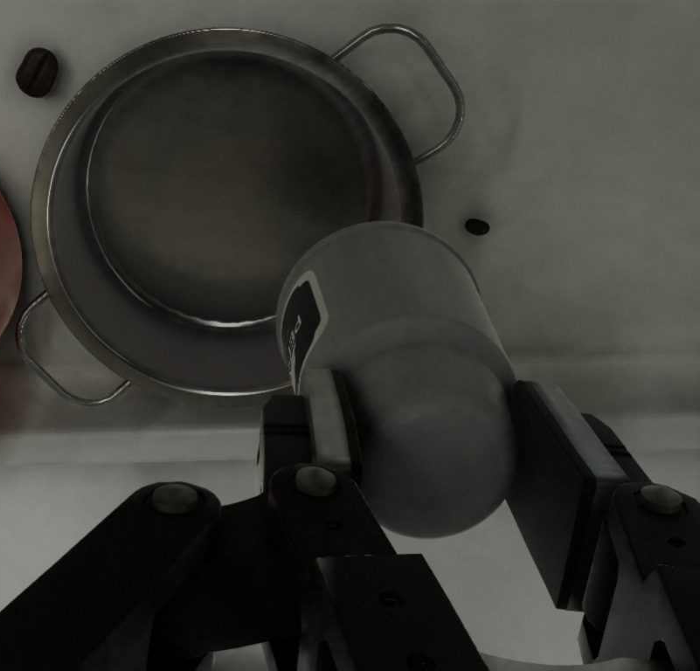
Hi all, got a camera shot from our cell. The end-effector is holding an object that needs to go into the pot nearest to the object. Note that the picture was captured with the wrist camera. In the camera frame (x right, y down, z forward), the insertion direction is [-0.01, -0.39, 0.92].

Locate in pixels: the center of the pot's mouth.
x=226, y=233
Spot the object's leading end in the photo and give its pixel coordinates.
x=377, y=319
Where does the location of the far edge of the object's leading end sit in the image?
x=389, y=409
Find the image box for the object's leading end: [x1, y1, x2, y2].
[276, 220, 480, 410]
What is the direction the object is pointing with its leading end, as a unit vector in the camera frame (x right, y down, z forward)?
[-0.01, -0.37, 0.93]
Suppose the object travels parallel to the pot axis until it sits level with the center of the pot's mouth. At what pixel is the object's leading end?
x=363, y=279
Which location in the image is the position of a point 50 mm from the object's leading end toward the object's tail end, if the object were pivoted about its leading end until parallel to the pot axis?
x=413, y=421
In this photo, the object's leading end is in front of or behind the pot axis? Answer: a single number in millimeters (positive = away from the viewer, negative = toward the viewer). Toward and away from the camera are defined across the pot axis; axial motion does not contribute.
18.3
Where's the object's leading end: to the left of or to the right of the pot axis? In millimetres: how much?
Right, 32.4 mm
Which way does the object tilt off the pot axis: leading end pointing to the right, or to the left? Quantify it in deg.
0°
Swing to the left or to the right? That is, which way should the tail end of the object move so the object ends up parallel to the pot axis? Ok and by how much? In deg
0°
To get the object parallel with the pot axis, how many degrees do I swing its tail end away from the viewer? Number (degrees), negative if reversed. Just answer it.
1
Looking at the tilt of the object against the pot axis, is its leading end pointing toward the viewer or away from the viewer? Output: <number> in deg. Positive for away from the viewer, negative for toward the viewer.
1
